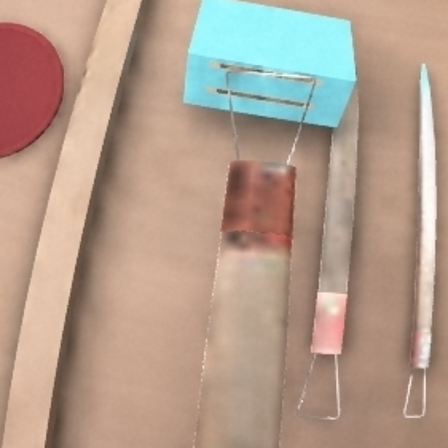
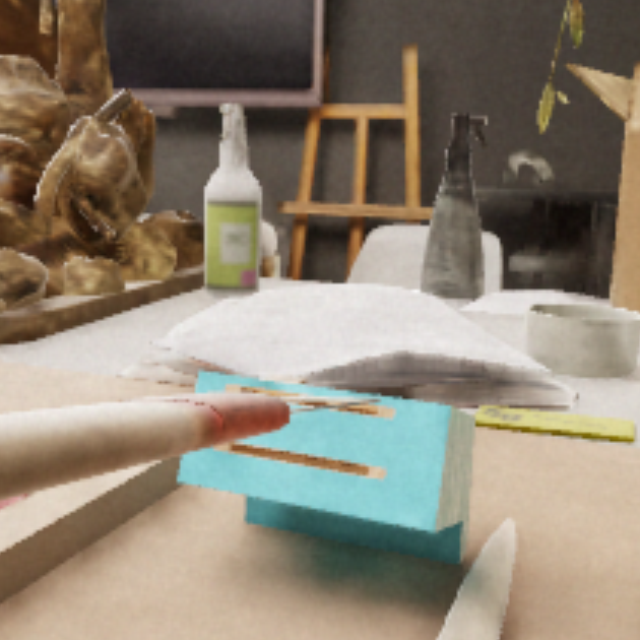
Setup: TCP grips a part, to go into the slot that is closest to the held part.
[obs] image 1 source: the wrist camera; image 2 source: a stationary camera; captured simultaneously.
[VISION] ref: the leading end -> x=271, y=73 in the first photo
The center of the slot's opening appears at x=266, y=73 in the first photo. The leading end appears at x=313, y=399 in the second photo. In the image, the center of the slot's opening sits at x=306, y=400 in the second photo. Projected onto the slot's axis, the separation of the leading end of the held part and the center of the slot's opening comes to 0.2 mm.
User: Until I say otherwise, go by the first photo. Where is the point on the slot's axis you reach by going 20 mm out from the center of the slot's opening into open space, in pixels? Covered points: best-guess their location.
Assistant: x=263, y=104
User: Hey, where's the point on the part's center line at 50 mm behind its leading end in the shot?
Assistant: x=262, y=169
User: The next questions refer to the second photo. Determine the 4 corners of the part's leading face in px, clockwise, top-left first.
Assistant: x=250, y=396, x=381, y=398, x=381, y=401, x=250, y=399
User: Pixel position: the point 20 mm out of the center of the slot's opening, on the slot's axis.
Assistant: x=279, y=393
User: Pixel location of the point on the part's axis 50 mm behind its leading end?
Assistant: x=232, y=413
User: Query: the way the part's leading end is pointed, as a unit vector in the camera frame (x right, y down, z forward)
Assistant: [0.29, 0.06, 0.95]
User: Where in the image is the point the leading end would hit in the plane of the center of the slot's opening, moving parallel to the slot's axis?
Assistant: x=314, y=399
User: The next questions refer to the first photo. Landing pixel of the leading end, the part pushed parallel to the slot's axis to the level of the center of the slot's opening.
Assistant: x=271, y=73
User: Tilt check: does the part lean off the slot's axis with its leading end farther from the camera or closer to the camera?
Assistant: Closer
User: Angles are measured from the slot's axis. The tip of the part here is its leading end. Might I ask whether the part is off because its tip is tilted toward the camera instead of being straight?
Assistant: Yes
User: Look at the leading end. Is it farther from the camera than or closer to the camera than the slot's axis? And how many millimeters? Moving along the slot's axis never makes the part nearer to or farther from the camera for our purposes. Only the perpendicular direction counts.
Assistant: Closer, 0.4 mm
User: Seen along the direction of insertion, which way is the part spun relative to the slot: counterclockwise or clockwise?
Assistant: It's spun counterclockwise.
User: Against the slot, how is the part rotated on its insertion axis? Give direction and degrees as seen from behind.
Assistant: Anticlockwise 7°
